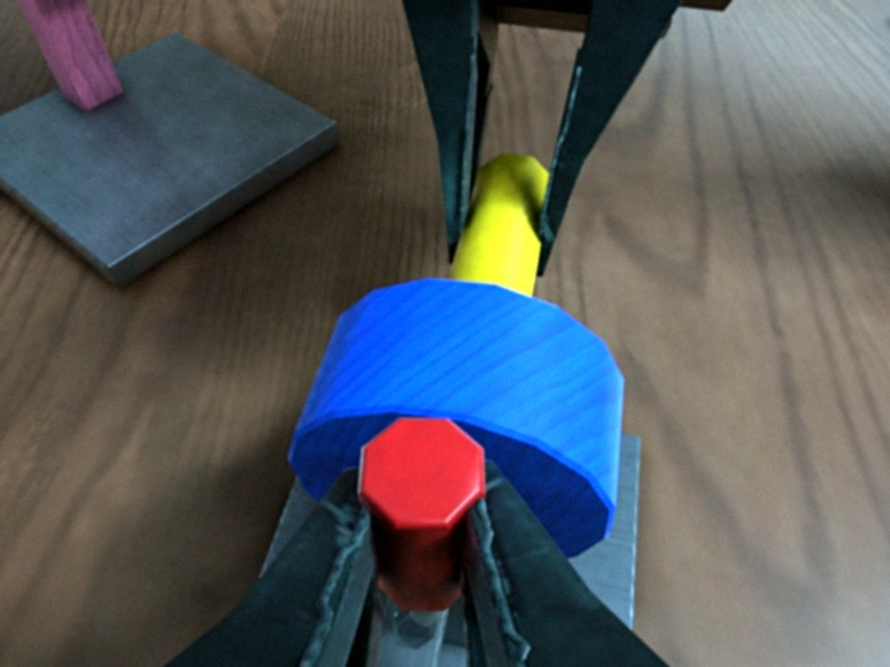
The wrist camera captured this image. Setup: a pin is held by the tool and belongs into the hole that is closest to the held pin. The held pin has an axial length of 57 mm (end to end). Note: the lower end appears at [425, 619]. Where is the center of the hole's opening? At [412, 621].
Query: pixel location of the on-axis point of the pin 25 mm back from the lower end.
[424, 567]

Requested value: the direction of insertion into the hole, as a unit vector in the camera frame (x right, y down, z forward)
[-0.01, 0.61, 0.79]

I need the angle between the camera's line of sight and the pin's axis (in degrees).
17

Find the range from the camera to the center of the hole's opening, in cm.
14.0 cm

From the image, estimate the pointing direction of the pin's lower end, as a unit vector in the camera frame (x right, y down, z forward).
[-0.01, 0.64, 0.77]

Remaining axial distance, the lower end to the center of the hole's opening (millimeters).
2.1 mm

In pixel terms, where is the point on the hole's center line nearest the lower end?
[412, 618]

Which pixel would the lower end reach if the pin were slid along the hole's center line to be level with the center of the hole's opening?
[425, 622]

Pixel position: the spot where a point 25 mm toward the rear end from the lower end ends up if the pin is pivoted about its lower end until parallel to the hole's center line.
[423, 573]

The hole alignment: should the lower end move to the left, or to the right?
left

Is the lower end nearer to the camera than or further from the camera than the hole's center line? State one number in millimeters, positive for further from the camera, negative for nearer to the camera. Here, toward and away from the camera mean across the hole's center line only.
-0.5

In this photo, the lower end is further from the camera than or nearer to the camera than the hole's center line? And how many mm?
0.5 mm nearer

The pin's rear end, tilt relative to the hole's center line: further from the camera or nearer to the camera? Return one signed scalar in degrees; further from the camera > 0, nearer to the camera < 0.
+2

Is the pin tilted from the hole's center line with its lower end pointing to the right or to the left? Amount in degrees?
1° left

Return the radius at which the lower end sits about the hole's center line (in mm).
2.5
